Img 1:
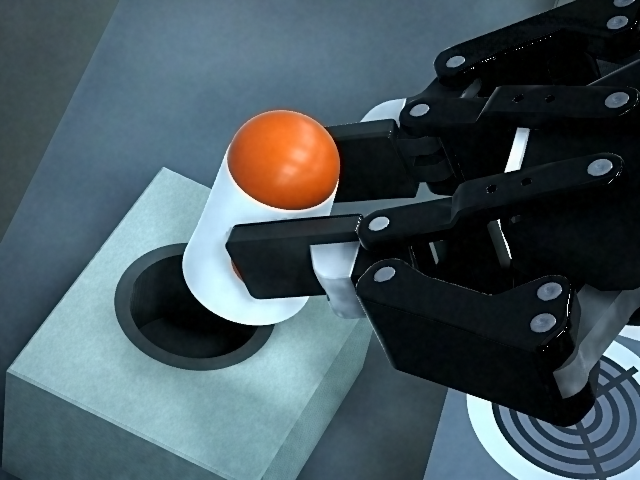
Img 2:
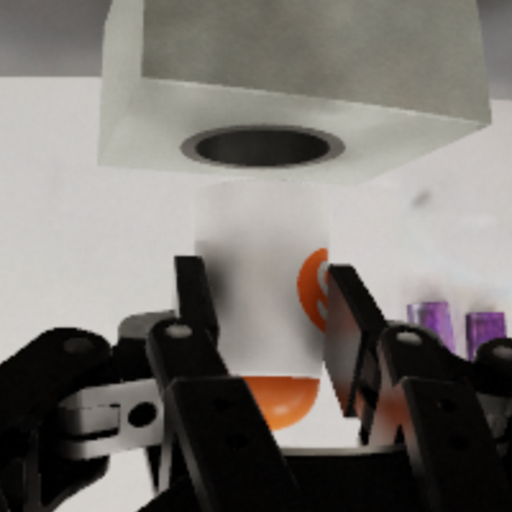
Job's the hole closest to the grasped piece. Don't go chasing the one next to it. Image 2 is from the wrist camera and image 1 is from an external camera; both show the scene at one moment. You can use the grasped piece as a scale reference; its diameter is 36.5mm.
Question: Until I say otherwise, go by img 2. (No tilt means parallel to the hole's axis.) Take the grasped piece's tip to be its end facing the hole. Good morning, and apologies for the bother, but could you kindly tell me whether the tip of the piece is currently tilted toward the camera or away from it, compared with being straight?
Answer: Away

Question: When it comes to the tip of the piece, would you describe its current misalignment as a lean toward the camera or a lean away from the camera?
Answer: Away

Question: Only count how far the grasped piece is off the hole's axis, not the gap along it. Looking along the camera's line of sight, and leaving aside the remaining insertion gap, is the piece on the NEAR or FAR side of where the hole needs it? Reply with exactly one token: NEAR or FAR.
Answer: NEAR
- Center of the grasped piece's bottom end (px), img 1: (247, 272)
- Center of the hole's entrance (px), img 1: (195, 305)
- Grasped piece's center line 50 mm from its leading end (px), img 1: (287, 152)
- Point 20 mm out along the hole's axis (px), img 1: (203, 260)
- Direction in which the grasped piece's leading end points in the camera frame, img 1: [-0.23, 0.63, 0.74]
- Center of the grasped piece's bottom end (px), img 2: (261, 201)
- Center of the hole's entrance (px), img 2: (262, 149)
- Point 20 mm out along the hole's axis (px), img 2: (263, 220)
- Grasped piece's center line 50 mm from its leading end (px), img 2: (258, 401)
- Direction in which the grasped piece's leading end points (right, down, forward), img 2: [0.04, -0.97, 0.25]
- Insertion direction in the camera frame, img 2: [0.02, -0.99, 0.16]
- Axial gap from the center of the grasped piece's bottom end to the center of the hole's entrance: 17.3 mm
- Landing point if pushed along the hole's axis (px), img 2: (261, 136)
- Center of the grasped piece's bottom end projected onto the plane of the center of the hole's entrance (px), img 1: (240, 311)
